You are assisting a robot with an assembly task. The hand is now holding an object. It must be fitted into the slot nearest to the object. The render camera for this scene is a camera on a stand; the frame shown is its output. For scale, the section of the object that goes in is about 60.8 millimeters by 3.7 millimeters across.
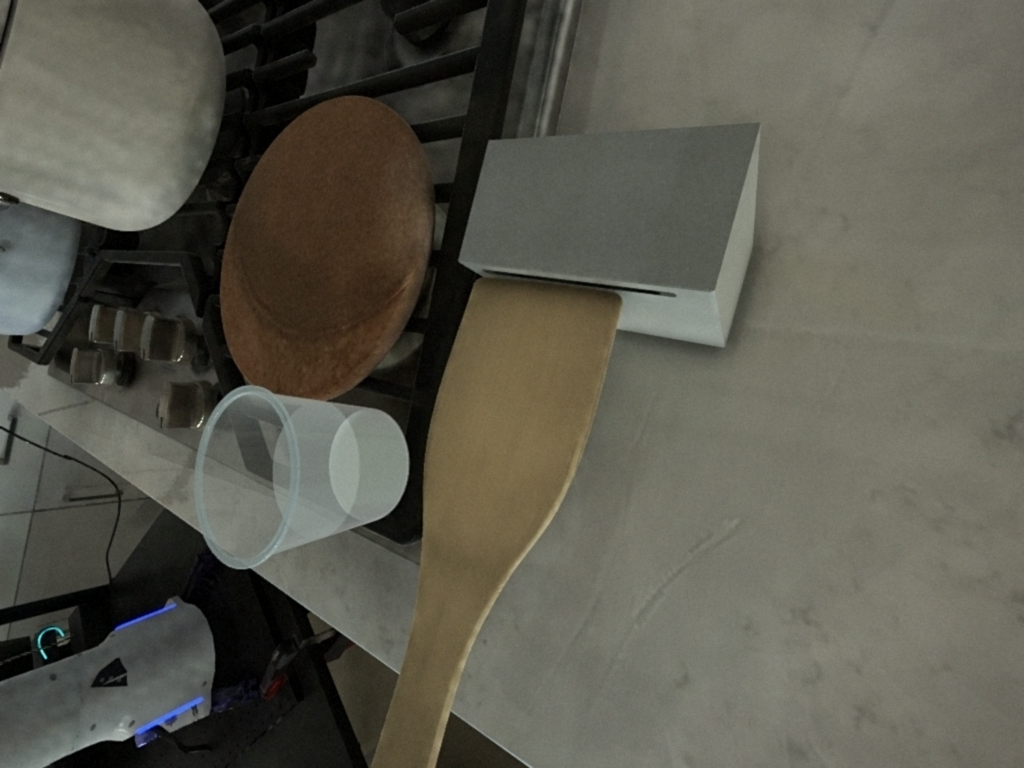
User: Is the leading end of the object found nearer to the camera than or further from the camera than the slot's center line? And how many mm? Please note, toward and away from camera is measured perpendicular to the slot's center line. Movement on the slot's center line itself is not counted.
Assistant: further, 8 mm

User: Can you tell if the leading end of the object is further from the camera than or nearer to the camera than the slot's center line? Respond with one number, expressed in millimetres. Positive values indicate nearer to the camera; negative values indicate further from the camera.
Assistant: -8

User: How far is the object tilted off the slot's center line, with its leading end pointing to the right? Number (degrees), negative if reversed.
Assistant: 1

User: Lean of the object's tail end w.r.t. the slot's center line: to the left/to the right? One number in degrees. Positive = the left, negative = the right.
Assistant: 1

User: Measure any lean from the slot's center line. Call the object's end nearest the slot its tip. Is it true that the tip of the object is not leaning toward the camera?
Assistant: Yes

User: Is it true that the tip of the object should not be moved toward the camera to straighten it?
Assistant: No

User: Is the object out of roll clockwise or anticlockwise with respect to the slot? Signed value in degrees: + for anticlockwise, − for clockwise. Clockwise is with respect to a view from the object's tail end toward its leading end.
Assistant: 1
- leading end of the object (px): (544, 282)
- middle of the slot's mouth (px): (568, 281)
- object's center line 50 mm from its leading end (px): (505, 417)
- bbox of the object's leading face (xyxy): [480, 274, 619, 292]
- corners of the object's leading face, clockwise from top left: (480, 274), (617, 289), (619, 292), (484, 277)
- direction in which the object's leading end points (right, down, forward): [0.28, -0.96, 0.04]
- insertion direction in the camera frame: [0.25, -0.97, -0.03]
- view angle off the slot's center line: 77°
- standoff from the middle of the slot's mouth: 1 mm
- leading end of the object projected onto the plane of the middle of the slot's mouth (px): (544, 281)
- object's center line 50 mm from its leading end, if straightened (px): (508, 417)
